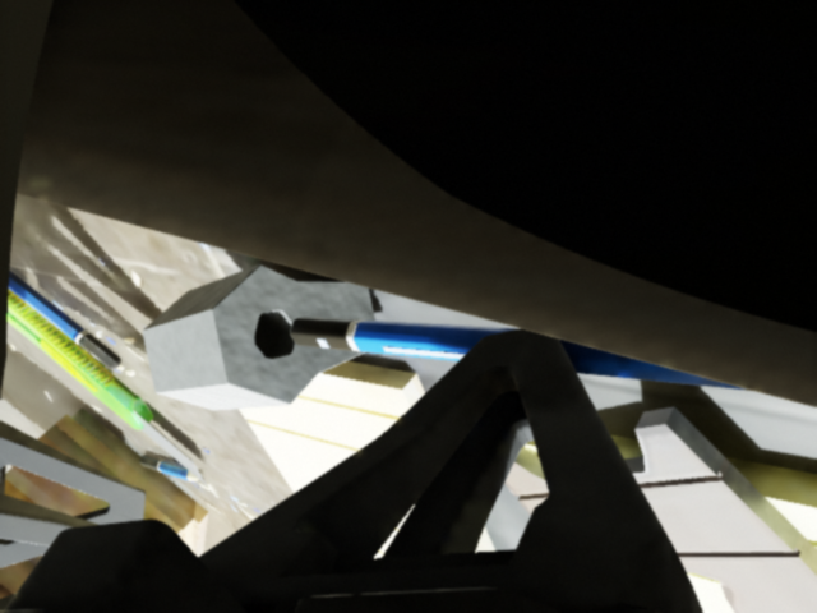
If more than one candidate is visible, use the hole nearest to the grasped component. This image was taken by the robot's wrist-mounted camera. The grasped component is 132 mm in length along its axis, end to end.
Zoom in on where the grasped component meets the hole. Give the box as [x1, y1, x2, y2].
[200, 260, 350, 410]
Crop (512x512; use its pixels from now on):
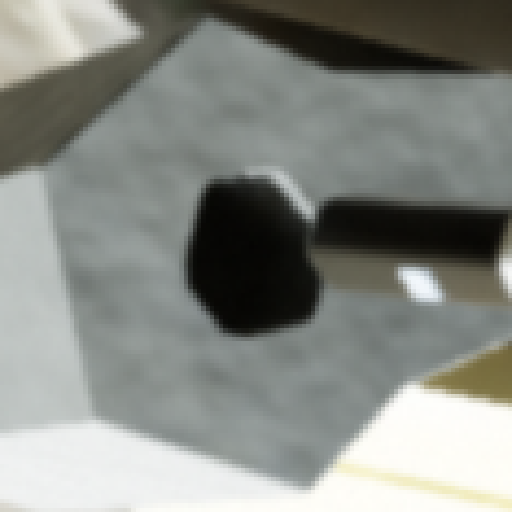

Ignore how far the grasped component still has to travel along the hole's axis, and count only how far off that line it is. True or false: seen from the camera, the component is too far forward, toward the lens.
False

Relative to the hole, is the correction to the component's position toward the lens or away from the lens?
Toward the lens

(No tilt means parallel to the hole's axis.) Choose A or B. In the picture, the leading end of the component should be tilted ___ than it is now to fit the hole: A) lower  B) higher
A

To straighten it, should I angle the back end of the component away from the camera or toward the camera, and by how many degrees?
Toward the camera, 6 degrees

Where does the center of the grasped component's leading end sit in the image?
x=335, y=240

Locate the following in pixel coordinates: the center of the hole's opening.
x=258, y=253

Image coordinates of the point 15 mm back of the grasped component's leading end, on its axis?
x=465, y=250

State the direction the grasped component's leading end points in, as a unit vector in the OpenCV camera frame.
[-0.73, -0.03, 0.68]

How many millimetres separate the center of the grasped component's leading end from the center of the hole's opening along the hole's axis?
9 mm

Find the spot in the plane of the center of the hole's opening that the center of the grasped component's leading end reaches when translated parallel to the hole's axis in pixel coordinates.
x=276, y=252
